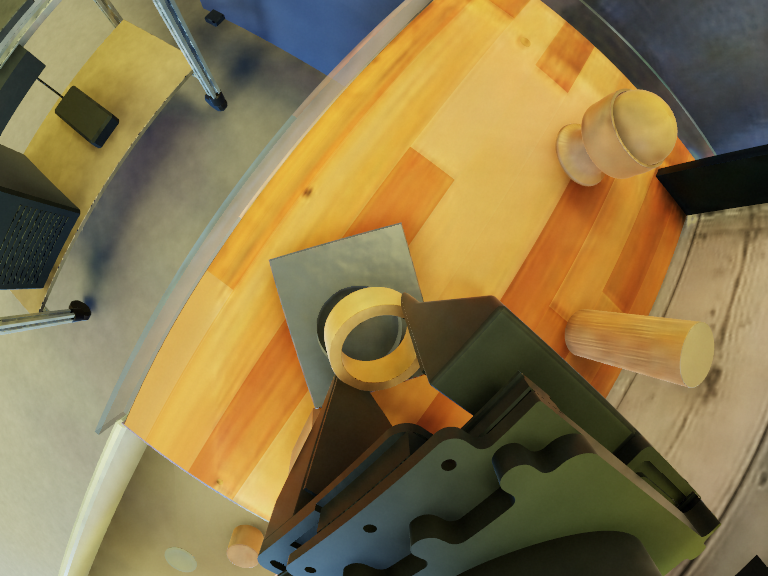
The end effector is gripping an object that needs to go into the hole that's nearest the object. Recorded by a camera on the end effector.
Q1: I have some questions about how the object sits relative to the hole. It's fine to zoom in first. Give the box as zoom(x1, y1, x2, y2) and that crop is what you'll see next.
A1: zoom(270, 220, 450, 400)
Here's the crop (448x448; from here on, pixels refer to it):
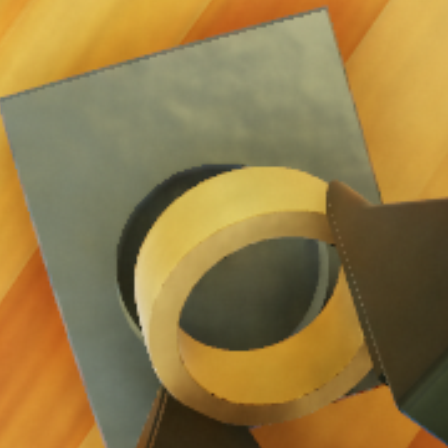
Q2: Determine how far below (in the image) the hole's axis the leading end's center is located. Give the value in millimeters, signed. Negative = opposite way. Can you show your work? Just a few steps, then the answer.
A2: Leading end at (253, 275), hole at (222, 271)
Gap along the axis ≈ 22.2 mm
Pushed straight in, it lands at (239, 260)
Its miss has a component of 10.7 px up in the image
Scale that way ≈ 5.26 px/mm
Offset = 10.7 / 5.26 = 2.0 mm
Answer: -2.0
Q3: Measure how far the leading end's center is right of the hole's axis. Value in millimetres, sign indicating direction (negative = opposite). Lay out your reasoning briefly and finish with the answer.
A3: Leading end at (253, 275), hole at (222, 271)
Gap along the axis ≈ 22.2 mm
Pushed straight in, it lands at (239, 260)
Its miss has a component of 16.4 px right
Scale that way ≈ 5.28 px/mm
Offset = 16.4 / 5.28 = 3.1 mm
Answer: 3.1
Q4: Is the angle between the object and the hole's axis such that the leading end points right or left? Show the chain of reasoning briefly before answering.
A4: Leading end at (253, 275)
10 mm back along its center line: (268, 307)
If it were straight, that would be at (260, 283)
The difference has a component of 8.3 px right
At about 6.37 px/mm, that's 8.3 / 6.37 = 1.3 mm
Its tail end leans asin(1.3 / 10) = 7° that way, so its leading end points left
Answer: left
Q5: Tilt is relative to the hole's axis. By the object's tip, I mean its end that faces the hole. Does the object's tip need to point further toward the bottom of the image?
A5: Yes
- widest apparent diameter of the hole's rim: 215 px
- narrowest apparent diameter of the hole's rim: 211 px
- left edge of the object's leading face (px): (133, 285)
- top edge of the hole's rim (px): (222, 163)
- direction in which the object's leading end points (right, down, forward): [-0.27, -0.41, 0.87]
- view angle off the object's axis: 34°
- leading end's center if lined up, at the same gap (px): (234, 287)
